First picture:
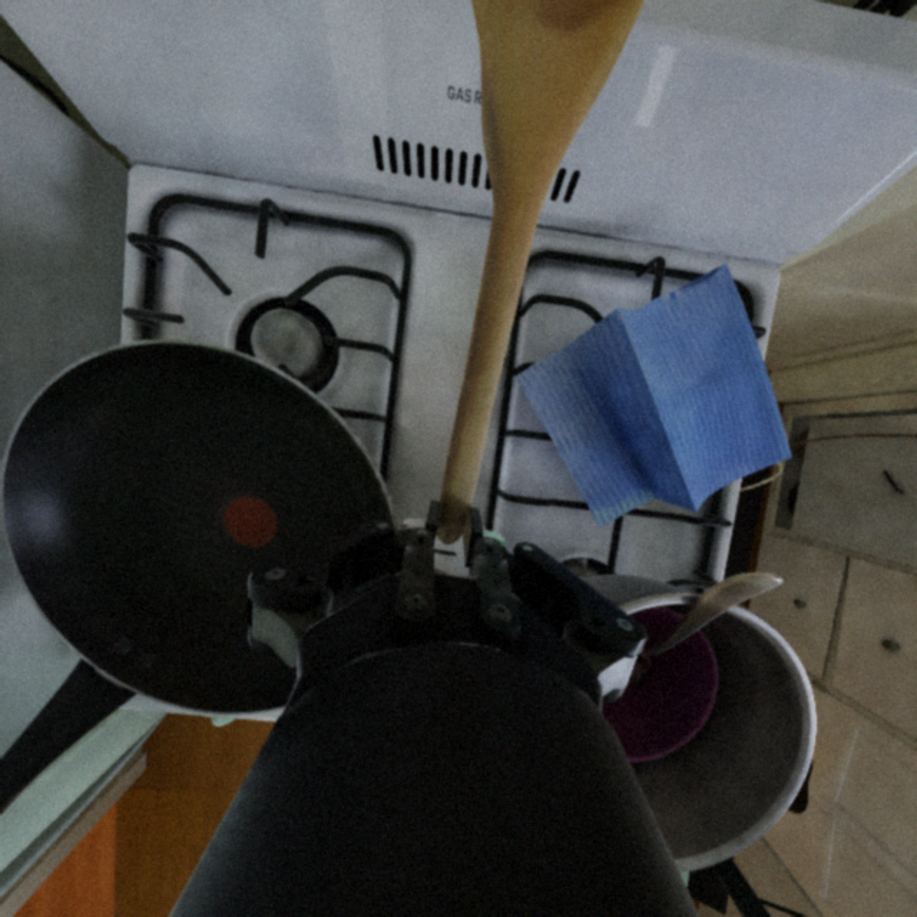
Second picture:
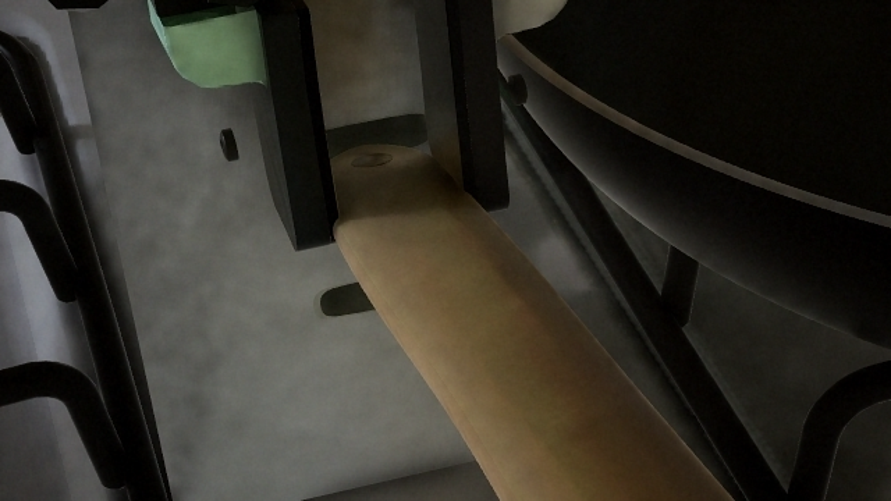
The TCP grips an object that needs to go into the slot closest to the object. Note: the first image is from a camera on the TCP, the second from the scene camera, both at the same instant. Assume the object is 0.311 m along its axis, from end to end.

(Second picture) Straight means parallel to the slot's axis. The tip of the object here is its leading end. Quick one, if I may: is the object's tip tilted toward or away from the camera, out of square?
Away

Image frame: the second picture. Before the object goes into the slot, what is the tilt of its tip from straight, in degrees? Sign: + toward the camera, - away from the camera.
-20°

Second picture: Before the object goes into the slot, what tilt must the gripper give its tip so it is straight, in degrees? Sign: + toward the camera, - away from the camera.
+20°

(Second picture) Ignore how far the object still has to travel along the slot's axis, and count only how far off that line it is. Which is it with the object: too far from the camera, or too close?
Too close to the camera, 3 mm.

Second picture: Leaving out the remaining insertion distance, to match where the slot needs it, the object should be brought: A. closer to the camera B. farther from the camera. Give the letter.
B

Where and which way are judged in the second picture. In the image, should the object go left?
No

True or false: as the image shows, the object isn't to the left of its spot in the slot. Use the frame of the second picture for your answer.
False
